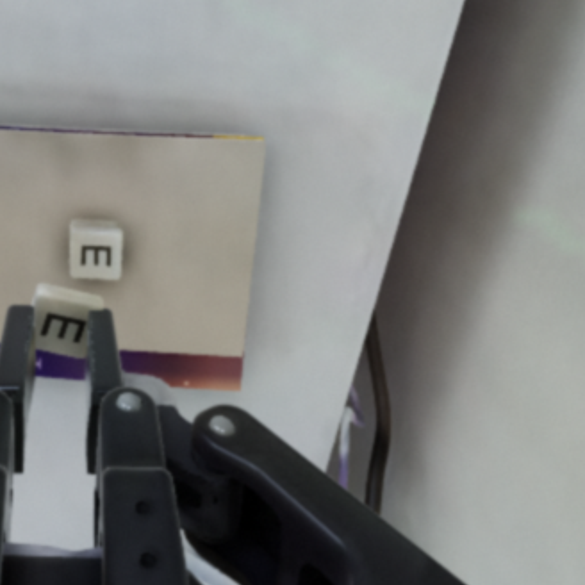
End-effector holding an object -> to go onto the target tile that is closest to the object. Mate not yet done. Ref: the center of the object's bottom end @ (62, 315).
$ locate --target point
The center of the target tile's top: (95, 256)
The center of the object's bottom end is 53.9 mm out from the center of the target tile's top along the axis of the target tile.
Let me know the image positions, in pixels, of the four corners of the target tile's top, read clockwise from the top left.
(70, 230), (123, 232), (120, 281), (69, 278)
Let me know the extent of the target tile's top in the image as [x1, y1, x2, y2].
[69, 230, 123, 281]
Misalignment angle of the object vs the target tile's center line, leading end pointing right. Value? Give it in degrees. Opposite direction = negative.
-5
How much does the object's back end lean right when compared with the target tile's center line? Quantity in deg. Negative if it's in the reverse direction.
5
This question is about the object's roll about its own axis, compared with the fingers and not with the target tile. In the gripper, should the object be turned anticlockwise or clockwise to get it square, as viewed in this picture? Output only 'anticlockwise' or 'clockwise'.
anticlockwise
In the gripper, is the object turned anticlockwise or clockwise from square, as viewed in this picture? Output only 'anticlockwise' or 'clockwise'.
clockwise
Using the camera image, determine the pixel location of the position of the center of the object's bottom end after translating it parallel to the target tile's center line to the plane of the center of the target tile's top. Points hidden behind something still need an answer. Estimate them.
(76, 239)
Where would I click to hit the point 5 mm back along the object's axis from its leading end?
(61, 327)
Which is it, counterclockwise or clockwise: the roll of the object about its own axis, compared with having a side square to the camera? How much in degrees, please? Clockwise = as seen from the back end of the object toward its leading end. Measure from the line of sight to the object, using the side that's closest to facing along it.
14° clockwise
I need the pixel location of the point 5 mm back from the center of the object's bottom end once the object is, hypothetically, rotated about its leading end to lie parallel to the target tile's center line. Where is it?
(60, 325)
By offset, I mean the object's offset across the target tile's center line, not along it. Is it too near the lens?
Yes
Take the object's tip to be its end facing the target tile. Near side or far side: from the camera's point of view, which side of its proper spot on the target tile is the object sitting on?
Near side
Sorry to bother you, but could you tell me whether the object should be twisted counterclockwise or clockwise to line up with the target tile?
Counterclockwise
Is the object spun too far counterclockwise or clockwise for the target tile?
Clockwise
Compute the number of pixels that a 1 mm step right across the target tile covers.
2.7
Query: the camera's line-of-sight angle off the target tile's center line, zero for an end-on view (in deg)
25
